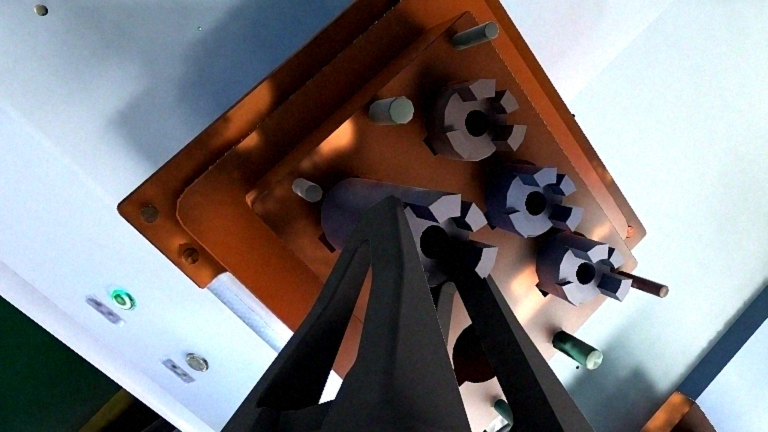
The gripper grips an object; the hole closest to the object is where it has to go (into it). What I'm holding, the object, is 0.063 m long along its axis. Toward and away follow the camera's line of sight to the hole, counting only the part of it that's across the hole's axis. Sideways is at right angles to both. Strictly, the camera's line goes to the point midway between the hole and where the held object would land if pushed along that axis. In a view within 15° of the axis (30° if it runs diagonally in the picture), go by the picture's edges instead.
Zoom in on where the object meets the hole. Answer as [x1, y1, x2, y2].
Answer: [260, 100, 480, 320]
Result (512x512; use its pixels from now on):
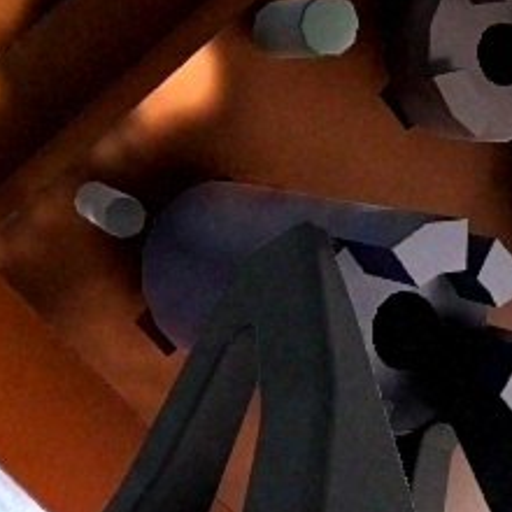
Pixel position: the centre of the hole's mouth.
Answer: (224, 270)
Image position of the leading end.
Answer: (219, 269)
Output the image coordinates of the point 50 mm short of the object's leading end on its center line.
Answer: (395, 324)
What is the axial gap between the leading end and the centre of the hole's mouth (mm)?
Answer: 5.2 mm
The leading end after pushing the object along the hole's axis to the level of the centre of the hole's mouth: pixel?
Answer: (211, 264)
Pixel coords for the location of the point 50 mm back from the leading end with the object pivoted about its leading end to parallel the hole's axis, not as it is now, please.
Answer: (330, 330)
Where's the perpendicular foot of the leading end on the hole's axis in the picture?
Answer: (233, 275)
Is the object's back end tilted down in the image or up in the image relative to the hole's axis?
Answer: up
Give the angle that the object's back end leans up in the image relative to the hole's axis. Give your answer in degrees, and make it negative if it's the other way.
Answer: 5
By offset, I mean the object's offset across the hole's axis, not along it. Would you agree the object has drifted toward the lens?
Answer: Yes
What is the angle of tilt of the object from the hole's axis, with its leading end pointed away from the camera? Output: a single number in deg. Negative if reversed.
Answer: -9
